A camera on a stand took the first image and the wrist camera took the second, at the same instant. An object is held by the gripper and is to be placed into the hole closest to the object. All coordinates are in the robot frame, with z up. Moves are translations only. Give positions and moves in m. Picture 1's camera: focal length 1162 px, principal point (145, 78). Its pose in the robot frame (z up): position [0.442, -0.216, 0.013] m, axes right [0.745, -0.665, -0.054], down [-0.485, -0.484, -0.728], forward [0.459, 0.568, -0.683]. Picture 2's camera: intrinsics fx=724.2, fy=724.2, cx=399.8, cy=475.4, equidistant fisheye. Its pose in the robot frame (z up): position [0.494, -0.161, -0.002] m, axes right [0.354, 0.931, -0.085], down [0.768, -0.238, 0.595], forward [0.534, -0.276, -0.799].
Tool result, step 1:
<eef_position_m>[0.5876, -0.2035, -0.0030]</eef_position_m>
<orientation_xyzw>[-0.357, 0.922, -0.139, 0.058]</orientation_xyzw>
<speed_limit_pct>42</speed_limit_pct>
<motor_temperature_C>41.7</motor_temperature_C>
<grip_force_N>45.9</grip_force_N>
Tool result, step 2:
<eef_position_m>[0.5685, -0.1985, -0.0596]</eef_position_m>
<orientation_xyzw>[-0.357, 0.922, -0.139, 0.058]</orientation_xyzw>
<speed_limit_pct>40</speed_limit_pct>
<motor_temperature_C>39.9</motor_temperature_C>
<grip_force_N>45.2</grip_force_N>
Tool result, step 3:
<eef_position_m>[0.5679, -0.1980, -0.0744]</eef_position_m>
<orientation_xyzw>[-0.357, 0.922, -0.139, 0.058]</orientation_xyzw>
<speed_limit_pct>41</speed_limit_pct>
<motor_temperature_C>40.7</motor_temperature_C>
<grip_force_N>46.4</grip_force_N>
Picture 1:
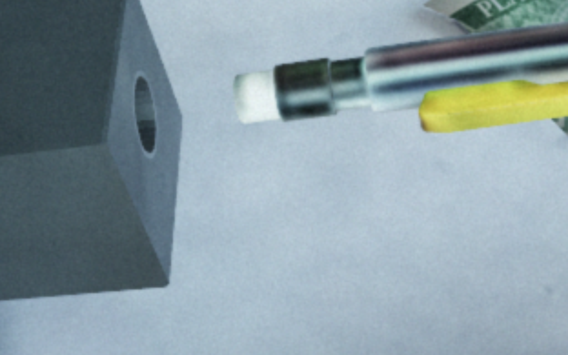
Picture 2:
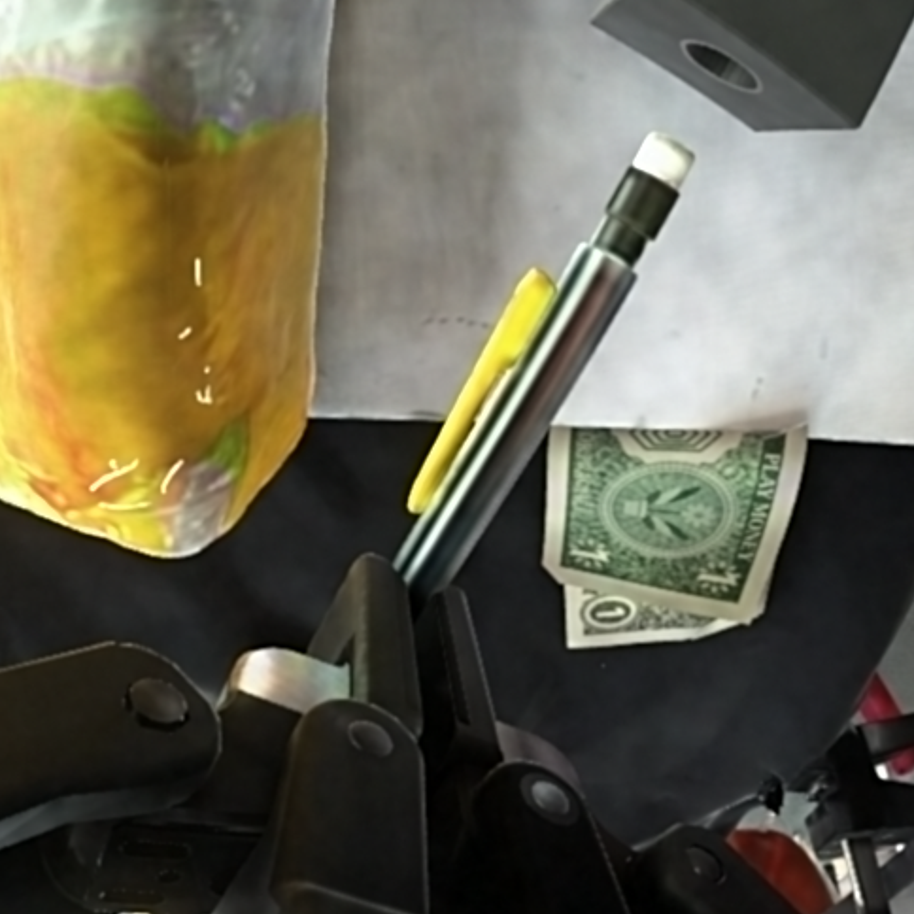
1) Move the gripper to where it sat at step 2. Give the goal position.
[0.5685, -0.1985, -0.0596]

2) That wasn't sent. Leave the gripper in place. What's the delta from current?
[0.0000, 0.0000, 0.0000]
